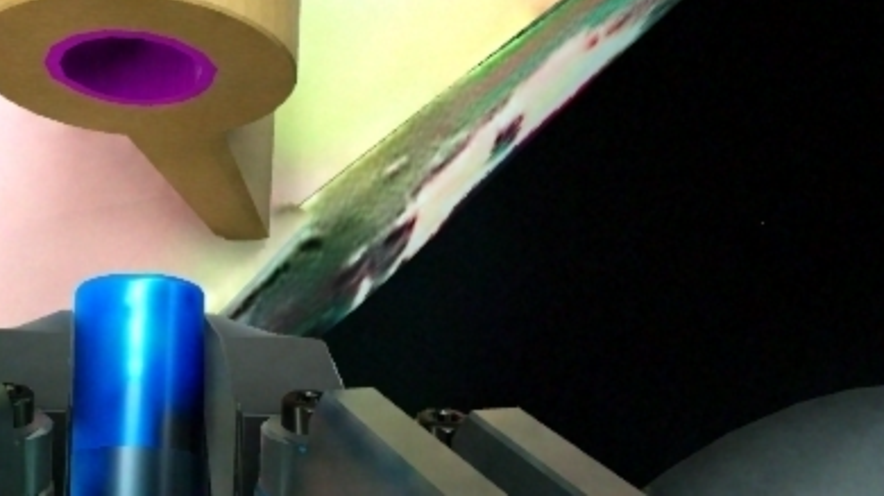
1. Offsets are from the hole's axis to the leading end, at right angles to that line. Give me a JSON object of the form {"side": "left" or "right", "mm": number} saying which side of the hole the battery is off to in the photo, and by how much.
{"side": "right", "mm": 4.2}
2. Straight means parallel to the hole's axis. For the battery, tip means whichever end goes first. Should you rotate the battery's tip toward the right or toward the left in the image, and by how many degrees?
Toward the right, 4°
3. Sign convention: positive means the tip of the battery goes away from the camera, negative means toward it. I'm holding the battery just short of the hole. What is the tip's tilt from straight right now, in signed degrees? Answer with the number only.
-4
